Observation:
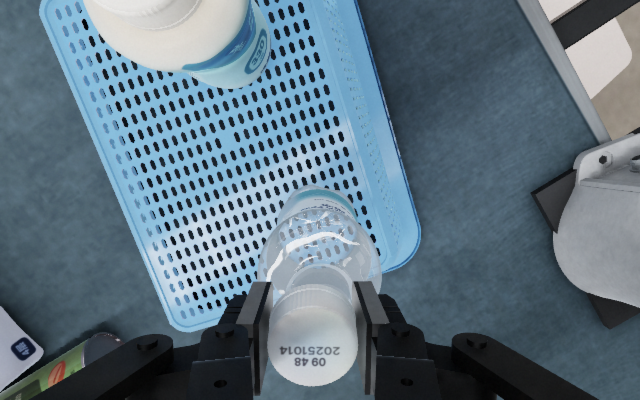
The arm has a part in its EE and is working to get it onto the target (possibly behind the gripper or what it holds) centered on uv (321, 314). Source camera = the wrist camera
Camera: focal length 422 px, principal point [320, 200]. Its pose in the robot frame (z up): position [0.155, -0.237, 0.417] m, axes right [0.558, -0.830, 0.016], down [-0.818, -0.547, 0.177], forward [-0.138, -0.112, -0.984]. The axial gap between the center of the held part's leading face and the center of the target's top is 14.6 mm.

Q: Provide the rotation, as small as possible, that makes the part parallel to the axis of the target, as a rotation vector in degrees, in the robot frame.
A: [-2, 3, 0]
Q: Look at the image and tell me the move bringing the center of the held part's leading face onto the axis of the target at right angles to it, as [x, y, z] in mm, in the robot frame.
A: [-1.0, -4.5, 0.0]
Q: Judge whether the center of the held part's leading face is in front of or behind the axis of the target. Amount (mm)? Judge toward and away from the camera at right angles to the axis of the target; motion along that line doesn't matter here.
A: in front, 3.4 mm
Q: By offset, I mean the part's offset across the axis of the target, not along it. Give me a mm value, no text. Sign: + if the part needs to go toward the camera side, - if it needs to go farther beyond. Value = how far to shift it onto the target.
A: -3.4
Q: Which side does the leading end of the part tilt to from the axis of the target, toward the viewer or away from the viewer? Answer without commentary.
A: toward
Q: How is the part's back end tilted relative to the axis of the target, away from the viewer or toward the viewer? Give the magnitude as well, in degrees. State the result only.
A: away, 4 degrees
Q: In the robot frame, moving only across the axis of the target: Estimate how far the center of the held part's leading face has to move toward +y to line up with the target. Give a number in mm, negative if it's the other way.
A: -4.5
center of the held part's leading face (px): [312, 323]
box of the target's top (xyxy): [288, 283, 353, 344]
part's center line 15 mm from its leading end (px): [312, 349]
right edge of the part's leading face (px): [356, 322]
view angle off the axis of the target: 25 degrees
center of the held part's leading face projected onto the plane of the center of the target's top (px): [312, 306]
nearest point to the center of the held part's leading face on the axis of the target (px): [322, 332]
